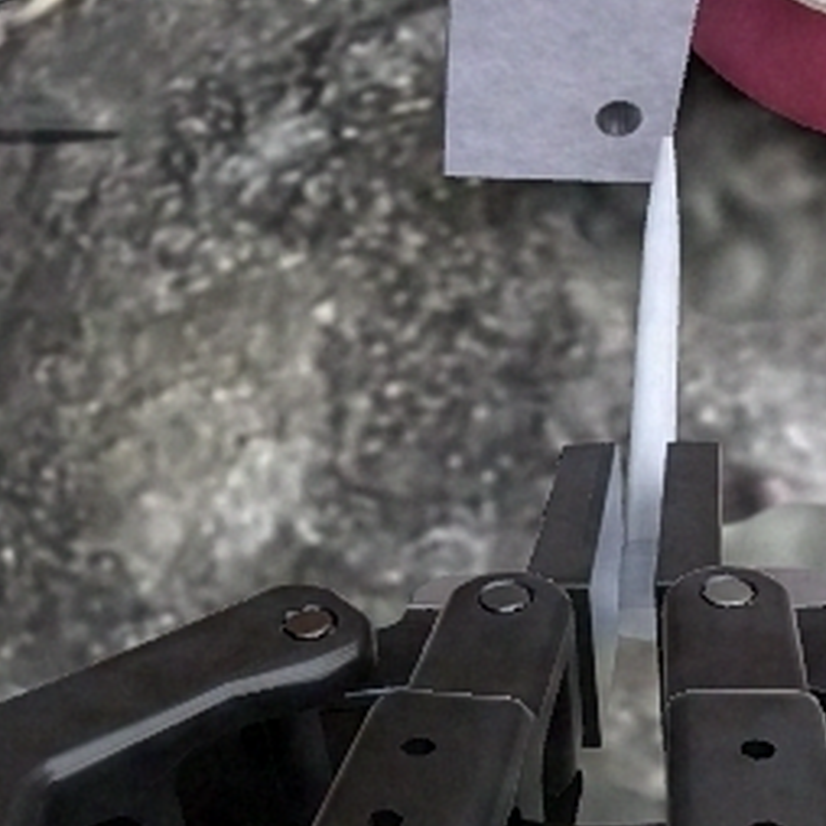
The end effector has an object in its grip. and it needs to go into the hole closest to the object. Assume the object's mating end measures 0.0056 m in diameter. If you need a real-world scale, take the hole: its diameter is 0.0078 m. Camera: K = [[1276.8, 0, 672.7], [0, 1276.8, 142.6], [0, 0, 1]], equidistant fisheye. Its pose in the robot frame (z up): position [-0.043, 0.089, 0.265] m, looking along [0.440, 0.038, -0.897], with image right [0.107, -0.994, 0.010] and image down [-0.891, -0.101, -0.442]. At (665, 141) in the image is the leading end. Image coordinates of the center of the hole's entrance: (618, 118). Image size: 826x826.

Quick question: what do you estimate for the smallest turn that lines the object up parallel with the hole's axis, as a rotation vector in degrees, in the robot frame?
[3, 3, 8]
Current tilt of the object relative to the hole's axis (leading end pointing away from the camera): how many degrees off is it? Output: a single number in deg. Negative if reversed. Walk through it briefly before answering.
If it were straight, the object would be seen about 41° from end-on
It's seen about 44° from end-on
Its rear end leans 44 - 41 = 3° away from the camera, so its leading end points towards the camera
Final answer: -3
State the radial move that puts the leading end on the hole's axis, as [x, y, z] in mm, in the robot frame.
[-2.5, 7.0, -2.1]
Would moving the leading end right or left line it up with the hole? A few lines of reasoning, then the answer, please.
Leading end at (665, 141), hole at (618, 118)
Gap along the axis ≈ 10.0 mm
Pushed straight in, it lands at (659, 104)
Its miss has a component of 42.4 px right
Scale that way ≈ 5.67 px/mm
Offset = 42.4 / 5.67 = 7.5 mm
Final answer: left
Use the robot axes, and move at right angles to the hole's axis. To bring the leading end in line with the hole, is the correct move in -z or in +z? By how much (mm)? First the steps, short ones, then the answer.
Move right ≈ -7.5 mm, along [0.25, -0.97, 0.05]
Move away from the camera ≈ 1.8 mm, along [-0.36, -0.14, -0.92]
z: -7.5 × 0.05 + 1.8 × -0.92 = -2.0 mm
Final answer: -z, 2.0 mm
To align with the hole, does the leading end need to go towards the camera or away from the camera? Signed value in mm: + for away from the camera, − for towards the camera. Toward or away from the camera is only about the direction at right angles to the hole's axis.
1.8
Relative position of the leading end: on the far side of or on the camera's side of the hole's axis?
camera's side
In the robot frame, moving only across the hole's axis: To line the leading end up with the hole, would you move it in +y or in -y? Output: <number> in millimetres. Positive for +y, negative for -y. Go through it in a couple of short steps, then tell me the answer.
Move right ≈ -7.5 mm, along [0.25, -0.97, 0.05]
Move away from the camera ≈ 1.8 mm, along [-0.36, -0.14, -0.92]
y: -7.5 × -0.97 + 1.8 × -0.14 = 7.0 mm
Final answer: 7.0
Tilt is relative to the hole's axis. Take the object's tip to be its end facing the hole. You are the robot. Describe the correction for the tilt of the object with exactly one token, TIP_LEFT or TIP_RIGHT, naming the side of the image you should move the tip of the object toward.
TIP_LEFT
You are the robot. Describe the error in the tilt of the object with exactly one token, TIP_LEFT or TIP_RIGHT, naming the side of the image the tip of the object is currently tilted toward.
TIP_RIGHT
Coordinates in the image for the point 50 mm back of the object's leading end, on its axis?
(655, 382)
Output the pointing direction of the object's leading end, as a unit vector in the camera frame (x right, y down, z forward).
[0.03, -0.69, 0.72]
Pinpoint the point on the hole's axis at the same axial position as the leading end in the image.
(623, 156)
